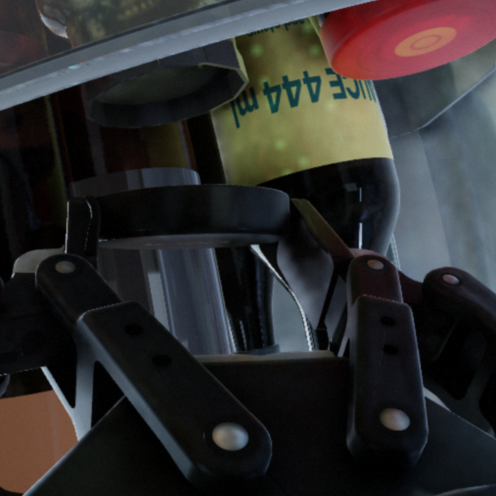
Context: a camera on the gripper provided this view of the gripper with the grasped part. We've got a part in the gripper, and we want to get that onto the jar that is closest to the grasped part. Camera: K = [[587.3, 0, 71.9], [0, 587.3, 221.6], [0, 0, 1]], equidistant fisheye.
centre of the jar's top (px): (167, 100)
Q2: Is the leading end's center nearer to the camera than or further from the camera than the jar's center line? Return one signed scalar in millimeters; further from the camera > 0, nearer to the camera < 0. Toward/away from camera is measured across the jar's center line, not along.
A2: -5
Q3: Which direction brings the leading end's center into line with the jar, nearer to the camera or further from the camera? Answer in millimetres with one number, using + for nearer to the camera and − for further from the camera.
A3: -5
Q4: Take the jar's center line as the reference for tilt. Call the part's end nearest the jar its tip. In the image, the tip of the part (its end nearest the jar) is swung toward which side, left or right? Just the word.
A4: right
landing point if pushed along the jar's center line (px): (165, 94)
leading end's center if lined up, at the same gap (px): (188, 204)
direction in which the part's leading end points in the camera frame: [-0.01, -0.99, 0.11]
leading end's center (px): (187, 201)
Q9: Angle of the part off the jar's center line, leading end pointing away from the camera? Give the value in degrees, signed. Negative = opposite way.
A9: -1
